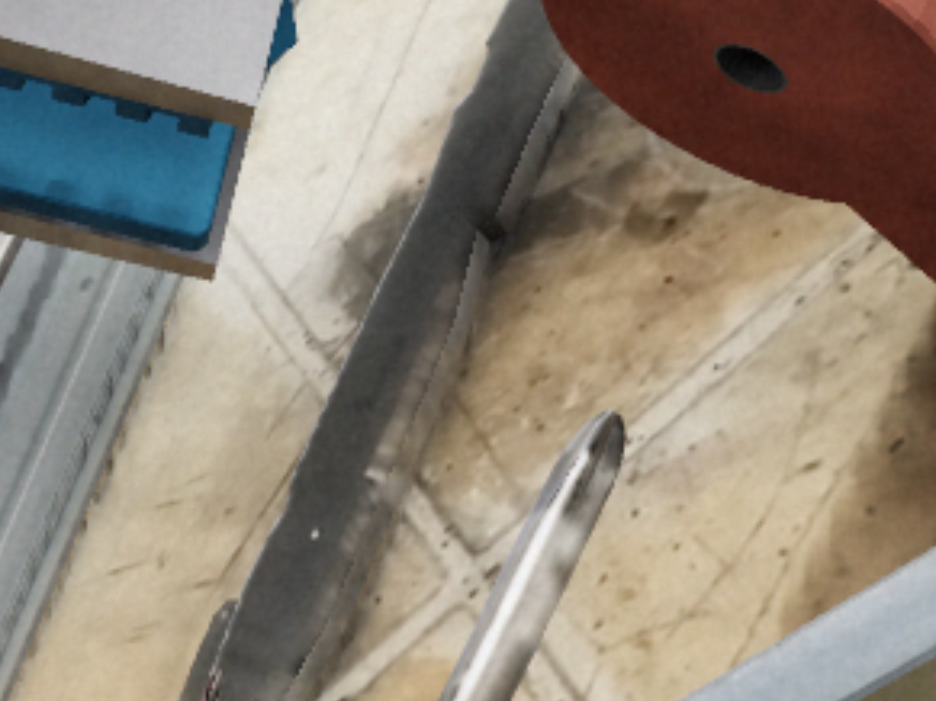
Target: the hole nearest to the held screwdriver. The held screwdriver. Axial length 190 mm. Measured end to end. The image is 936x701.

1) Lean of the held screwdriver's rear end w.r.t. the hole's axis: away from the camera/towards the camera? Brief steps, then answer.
If it were straight, the held screwdriver would be seen about 70° from end-on
It's seen about 67° from end-on
Its rear end leans 70 - 67 = 3° towards the camera, so its leading end points away from the camera
Answer: Towards
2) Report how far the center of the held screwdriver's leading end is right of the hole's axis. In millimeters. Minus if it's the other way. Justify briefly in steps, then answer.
Leading end at (615, 411), hole at (750, 68)
Gap along the axis ≈ 33.0 mm
Pushed straight in, it lands at (784, 84)
Its miss has a component of 37.7 px right
Scale that way ≈ 11.82 px/mm
Offset = 37.7 / 11.82 = 3.2 mm
Answer: +3.2
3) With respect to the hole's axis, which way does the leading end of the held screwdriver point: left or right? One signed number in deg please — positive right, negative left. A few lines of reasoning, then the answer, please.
Leading end at (615, 411)
20 mm back along its center line: (513, 620)
If it were straight, that would be at (506, 621)
The difference has a component of 5.7 px right
At about 12.55 px/mm, that's 5.7 / 12.55 = 0.5 mm
Its rear end leans asin(0.5 / 20) = 1° that way, so its leading end points left
Answer: -1
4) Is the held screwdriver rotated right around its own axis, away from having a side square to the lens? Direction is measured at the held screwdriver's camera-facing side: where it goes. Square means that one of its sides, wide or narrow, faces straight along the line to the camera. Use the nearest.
Yes
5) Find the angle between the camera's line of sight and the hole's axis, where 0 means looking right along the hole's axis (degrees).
62
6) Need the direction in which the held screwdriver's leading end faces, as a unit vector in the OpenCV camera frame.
[0.45, -0.85, 0.27]
